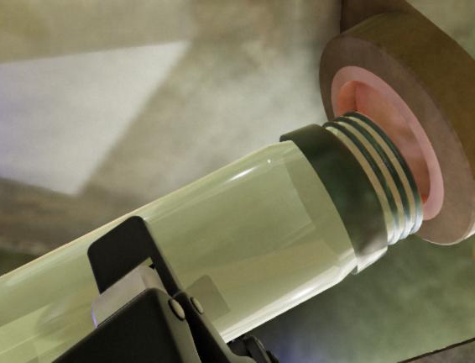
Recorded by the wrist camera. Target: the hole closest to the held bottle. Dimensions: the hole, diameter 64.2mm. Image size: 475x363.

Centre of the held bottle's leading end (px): (375, 172)
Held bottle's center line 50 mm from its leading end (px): (280, 221)
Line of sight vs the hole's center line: 67°
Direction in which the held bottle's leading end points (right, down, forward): [0.89, -0.45, 0.07]
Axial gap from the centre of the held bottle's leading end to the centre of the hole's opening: 6 mm
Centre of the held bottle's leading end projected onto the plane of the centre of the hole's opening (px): (386, 166)
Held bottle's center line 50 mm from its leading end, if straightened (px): (282, 226)
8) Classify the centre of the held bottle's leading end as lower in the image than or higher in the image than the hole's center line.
Lower
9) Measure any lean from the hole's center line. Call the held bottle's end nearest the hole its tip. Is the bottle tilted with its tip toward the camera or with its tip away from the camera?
It's tilted 2° with its tip away from the camera.
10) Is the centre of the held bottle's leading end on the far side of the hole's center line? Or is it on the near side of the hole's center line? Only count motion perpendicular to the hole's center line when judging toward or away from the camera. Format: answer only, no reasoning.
Far side
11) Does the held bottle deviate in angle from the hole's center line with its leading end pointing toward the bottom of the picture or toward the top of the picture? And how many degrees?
Down, 3°
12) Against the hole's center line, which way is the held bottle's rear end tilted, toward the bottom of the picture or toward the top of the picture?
Up
